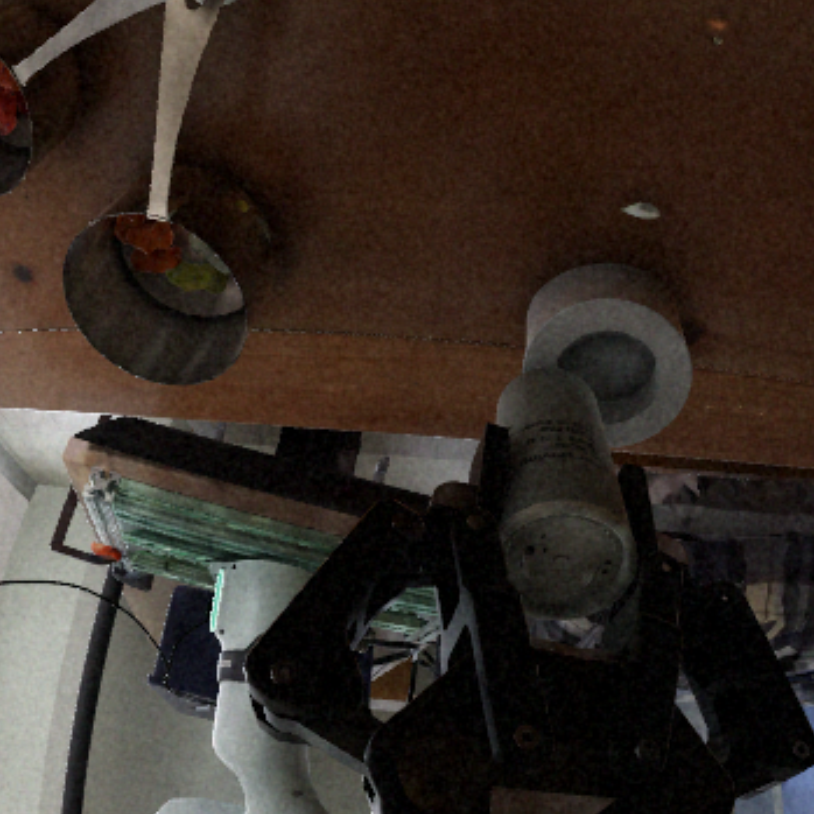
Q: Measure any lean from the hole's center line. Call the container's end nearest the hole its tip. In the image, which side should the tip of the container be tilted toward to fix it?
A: Right
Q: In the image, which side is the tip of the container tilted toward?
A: Left
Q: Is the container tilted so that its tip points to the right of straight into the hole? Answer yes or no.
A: no
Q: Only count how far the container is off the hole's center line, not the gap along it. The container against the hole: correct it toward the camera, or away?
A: toward the camera
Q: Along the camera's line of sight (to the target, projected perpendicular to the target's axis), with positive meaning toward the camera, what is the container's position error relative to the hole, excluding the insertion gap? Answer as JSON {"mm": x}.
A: {"mm": -14}
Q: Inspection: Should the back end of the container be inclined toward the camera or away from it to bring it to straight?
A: The back end should be inclined 7° away from the camera.
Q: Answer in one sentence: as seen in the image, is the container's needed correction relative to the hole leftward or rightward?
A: Its needed correction is rightward.
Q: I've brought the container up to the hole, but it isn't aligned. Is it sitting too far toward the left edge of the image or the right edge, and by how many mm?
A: The left edge, 24 mm
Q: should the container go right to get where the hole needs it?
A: yes
